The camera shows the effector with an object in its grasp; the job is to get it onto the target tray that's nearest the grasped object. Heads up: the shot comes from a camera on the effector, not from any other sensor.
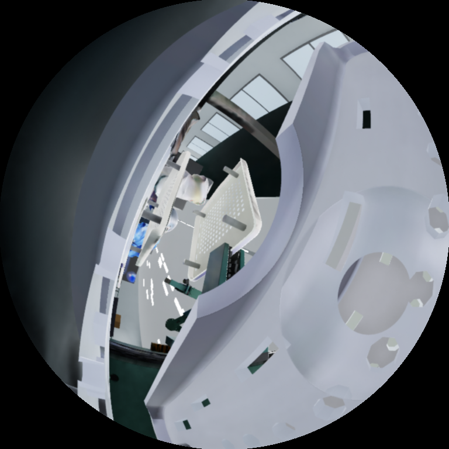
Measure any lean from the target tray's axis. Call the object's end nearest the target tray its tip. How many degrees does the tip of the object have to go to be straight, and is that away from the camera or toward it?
5°, toward the camera
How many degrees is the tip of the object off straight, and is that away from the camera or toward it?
5°, away from the camera
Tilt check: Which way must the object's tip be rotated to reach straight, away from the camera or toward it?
The tip must be rotated 5° toward the camera.
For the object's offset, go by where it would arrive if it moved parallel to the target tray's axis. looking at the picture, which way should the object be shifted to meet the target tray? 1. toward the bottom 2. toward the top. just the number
1
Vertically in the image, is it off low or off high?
High
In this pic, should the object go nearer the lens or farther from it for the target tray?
Farther
